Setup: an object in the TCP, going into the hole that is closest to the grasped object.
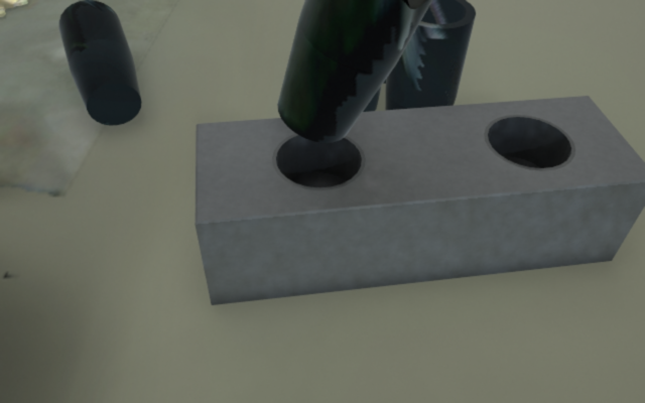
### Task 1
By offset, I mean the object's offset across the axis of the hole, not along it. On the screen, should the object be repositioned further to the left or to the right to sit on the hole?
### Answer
It should be repositioned further to the right.
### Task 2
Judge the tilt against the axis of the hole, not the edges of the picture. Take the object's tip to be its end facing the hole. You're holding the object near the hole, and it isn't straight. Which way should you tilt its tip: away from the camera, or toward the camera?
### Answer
toward
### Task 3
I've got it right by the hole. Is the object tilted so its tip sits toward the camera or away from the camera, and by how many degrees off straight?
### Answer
Tip away from the camera, 6°
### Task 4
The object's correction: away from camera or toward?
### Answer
Toward the camera.
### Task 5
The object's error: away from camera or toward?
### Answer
Away from the camera.
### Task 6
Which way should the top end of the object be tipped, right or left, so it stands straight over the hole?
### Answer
It should be tipped left.
